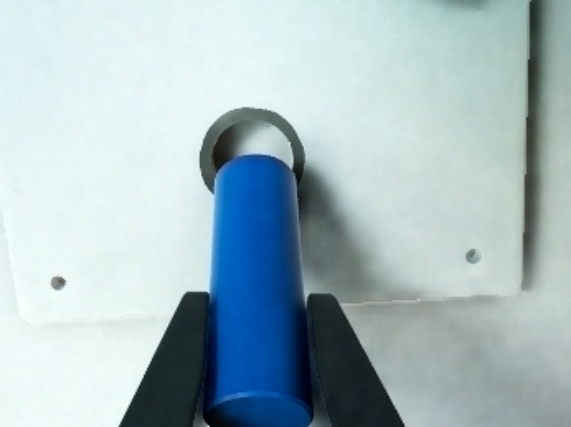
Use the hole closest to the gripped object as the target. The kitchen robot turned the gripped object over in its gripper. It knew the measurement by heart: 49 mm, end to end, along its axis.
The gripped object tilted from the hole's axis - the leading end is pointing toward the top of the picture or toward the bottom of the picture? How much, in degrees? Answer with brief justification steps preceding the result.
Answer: Leading end at (255, 182)
30 mm back along its center line: (257, 308)
If it were straight, that would be at (255, 214)
The difference has a component of 103.4 px toward the bottom of the picture
At about 6.07 px/mm, that's 103.4 / 6.07 = 17.0 mm
Its tail end leans asin(17.0 / 30) = 35° that way, so its leading end points toward the top of the picture
Answer: Up, 35 degrees
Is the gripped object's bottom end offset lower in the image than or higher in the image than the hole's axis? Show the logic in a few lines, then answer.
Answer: Leading end at (255, 182), hole at (252, 161)
Gap along the axis ≈ 7.4 mm
Pushed straight in, it lands at (254, 177)
Its miss has a component of 15.9 px toward the bottom of the picture
Scale that way ≈ 4.76 px/mm
Offset = 15.9 / 4.76 = 3.3 mm
Answer: Lower
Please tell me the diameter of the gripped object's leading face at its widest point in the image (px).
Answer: 81 px
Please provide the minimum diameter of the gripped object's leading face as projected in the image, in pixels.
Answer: 58 px
